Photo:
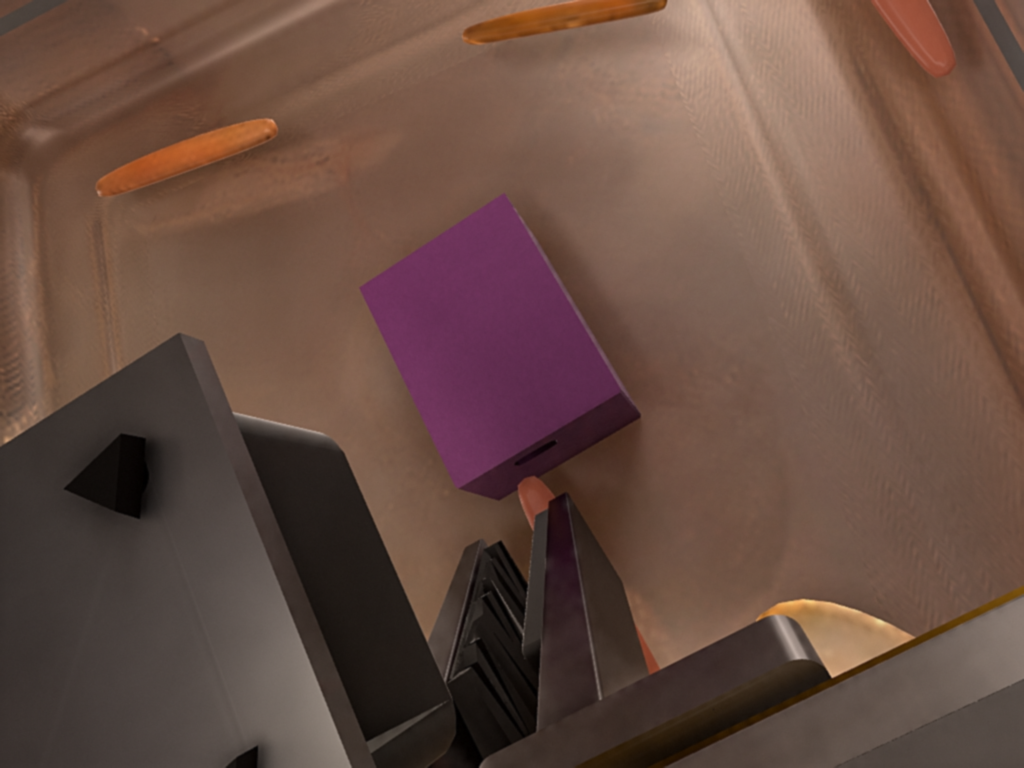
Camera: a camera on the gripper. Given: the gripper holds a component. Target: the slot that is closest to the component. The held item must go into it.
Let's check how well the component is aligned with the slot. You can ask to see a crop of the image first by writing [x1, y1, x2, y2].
[460, 410, 570, 520]
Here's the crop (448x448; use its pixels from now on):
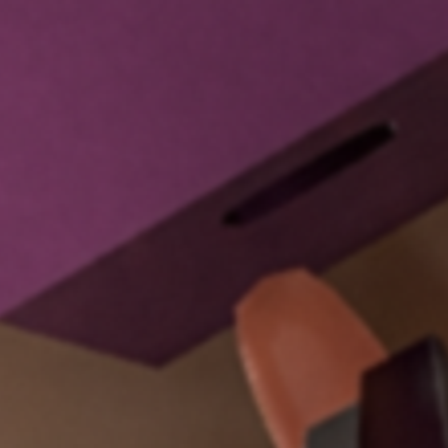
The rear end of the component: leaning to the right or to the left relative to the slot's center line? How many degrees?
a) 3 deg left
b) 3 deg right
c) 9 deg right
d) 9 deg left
b
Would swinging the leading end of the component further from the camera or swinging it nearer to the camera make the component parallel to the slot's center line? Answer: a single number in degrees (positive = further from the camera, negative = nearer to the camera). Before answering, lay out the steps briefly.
If it were straight, the component would be seen about 76° from end-on
It's seen about 85° from end-on
Its rear end leans 85 - 76 = 9° further from the camera, so its leading end points nearer to the camera
Answer: 9
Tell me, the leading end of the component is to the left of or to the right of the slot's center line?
left
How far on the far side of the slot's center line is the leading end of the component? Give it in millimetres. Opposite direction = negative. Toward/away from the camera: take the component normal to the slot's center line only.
5.9
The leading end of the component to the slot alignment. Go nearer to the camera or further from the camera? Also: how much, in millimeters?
5.9 mm nearer
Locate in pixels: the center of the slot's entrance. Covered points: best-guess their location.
(309, 175)
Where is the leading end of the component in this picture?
(264, 277)
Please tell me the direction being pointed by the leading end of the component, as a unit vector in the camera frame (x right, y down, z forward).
[-0.50, -0.84, 0.19]
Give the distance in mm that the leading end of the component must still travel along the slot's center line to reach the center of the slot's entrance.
1.6 mm
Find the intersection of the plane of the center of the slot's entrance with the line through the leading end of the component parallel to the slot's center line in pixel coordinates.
(248, 246)
